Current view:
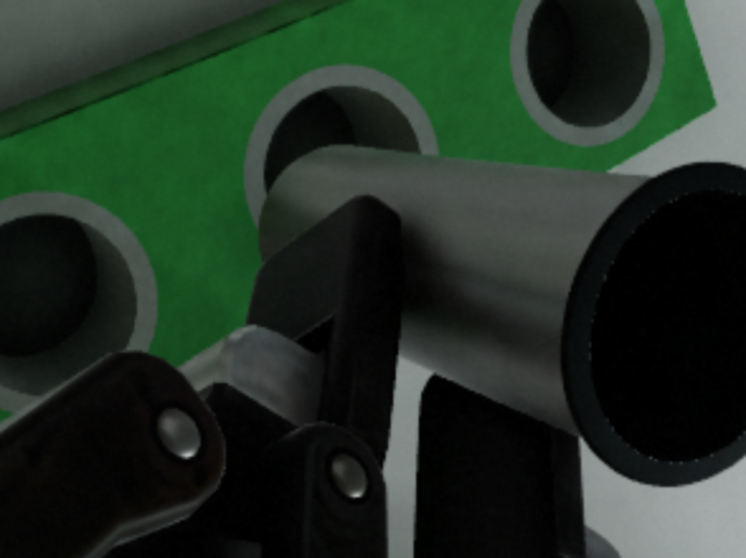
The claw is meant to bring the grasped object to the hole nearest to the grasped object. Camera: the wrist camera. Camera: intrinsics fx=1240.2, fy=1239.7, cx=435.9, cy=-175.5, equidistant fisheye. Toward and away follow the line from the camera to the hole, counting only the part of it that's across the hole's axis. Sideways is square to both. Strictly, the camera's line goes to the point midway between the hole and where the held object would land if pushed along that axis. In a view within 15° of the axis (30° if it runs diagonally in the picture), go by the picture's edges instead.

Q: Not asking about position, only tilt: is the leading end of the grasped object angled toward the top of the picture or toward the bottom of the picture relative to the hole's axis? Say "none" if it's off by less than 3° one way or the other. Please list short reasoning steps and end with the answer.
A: Leading end at (337, 230)
50 mm back along its center line: (520, 282)
If it were straight, that would be at (519, 284)
The difference has a component of 2.1 px toward the top of the picture
At about 8.37 px/mm, that's 2.1 / 8.37 = 0.3 mm
Its tail end leans asin(0.3 / 50) = 0° that way
Final answer: none
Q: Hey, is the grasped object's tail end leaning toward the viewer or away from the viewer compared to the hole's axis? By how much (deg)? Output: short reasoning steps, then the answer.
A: Leading end at (337, 230)
50 mm back along its center line: (520, 282)
If it were straight, that would be at (519, 284)
The difference has a component of 1.3 px away from the viewer
At about 6.99 px/mm, that's 1.3 / 6.99 = 0.2 mm
Its tail end leans asin(0.2 / 50) = 0° that way
Final answer: 0°
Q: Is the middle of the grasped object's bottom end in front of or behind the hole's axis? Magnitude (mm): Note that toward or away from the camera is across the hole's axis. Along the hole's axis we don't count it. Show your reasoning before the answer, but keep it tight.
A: Leading end at (337, 230), hole at (345, 171)
Gap along the axis ≈ 33.2 mm
Pushed straight in, it lands at (258, 204)
Its miss has a component of 76.0 px toward the viewer
Scale that way ≈ 5.11 px/mm
Offset = 76.0 / 5.11 = 14.9 mm
Final answer: 14.9 mm in front
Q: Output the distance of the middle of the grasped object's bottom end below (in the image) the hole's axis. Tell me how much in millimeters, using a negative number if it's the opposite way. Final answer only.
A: 9.9
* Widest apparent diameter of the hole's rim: 172 px
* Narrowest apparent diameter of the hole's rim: 156 px
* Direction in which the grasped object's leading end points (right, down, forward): [-0.50, 0.16, 0.85]
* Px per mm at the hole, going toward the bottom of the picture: 5.4
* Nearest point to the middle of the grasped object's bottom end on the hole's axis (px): (435, 190)
